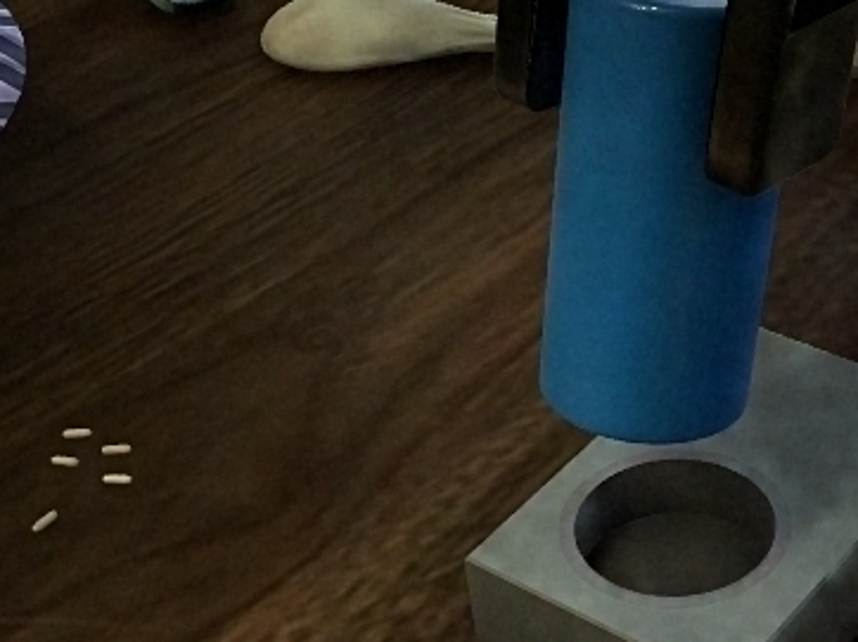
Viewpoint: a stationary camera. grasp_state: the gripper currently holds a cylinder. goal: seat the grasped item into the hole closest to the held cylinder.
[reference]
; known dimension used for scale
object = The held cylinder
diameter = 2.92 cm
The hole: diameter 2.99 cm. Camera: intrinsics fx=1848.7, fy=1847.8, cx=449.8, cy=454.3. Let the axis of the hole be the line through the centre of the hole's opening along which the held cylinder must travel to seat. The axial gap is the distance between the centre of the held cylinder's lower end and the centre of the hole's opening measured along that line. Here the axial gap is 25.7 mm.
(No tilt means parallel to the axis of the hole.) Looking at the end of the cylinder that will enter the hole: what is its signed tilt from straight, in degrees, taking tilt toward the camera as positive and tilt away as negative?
9°
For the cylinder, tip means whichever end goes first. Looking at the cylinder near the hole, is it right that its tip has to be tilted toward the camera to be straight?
No
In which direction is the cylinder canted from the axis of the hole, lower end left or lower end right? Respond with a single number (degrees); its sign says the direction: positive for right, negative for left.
-9
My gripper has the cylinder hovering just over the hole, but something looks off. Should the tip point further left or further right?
Further right.
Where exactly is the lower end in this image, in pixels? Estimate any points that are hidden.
x=642, y=392
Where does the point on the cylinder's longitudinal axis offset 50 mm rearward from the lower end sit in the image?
x=681, y=49
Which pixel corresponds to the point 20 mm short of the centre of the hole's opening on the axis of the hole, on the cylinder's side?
x=669, y=422
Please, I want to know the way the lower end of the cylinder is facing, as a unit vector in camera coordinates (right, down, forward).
[-0.04, 0.85, 0.53]
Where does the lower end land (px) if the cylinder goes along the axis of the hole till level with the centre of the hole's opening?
x=650, y=526
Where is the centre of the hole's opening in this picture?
x=674, y=525
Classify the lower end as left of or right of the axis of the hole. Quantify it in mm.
Left, 3.5 mm
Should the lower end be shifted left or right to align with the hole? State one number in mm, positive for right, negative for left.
3.5
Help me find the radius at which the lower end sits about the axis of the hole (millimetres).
3.5 mm
